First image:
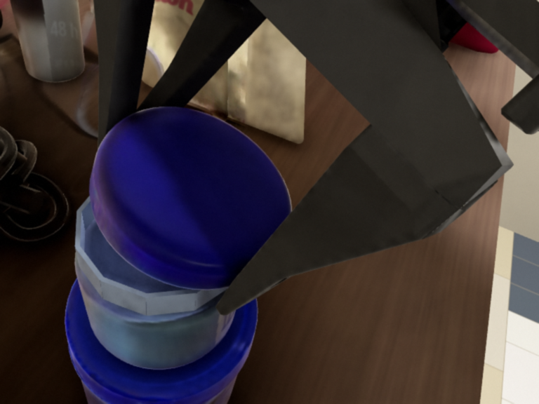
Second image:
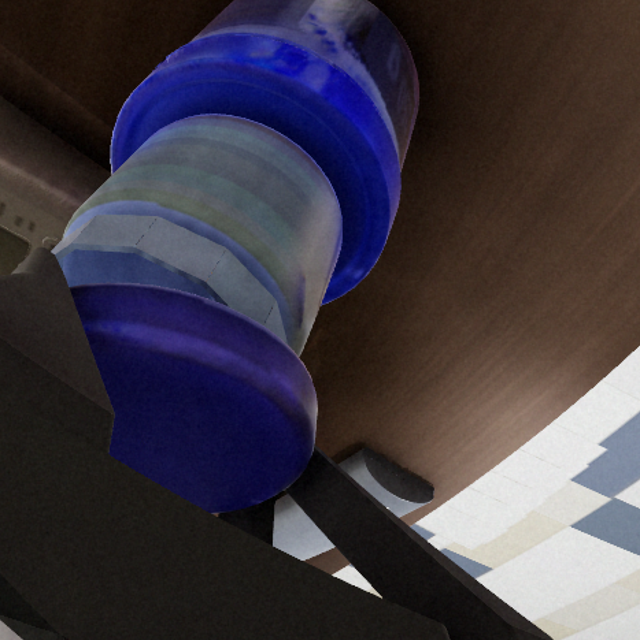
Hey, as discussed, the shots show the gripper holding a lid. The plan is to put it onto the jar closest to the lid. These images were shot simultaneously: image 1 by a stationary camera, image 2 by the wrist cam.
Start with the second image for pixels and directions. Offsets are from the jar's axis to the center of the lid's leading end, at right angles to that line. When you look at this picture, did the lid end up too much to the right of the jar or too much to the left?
right

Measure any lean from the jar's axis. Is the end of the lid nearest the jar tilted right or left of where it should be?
left

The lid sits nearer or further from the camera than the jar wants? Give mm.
Nearer, 4.1 mm.

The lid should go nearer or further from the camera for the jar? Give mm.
Further, 4.1 mm.
